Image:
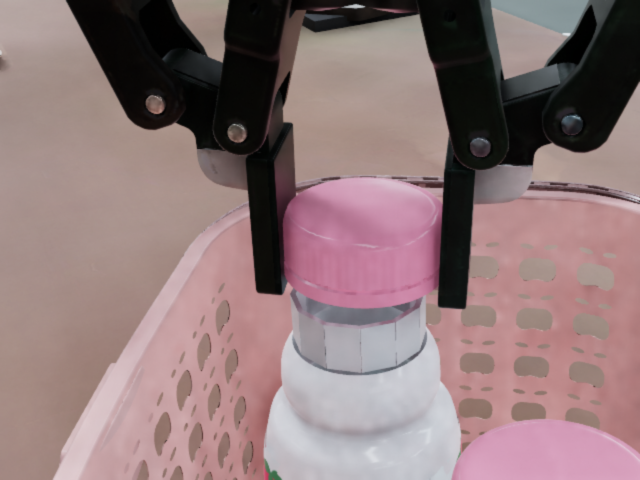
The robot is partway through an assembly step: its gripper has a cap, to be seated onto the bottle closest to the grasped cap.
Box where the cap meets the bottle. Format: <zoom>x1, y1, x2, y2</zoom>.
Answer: <zoom>230, 140, 510, 420</zoom>
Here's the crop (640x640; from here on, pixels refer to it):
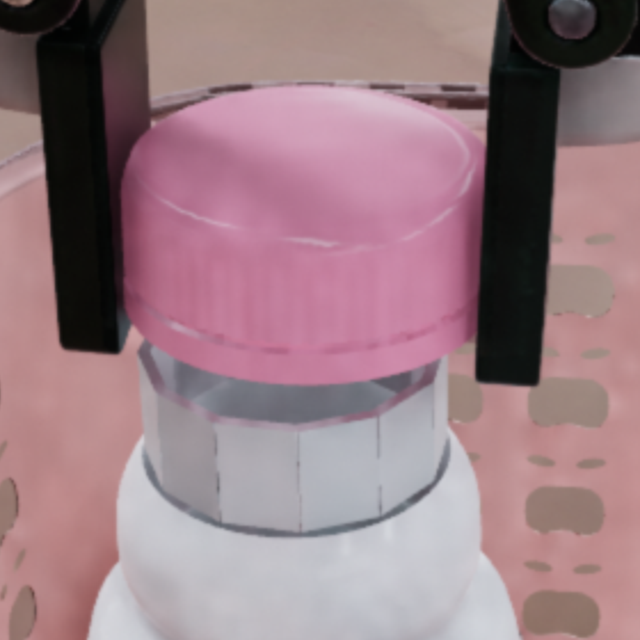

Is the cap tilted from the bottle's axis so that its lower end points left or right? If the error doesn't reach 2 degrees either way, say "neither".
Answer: neither

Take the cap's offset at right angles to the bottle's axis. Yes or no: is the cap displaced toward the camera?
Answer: Yes
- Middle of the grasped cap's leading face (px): [308, 289]
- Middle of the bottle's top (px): [291, 343]
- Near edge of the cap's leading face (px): [310, 384]
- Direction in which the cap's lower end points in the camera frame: [0.03, 0.89, 0.45]
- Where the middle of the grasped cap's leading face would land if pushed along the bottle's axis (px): [309, 356]
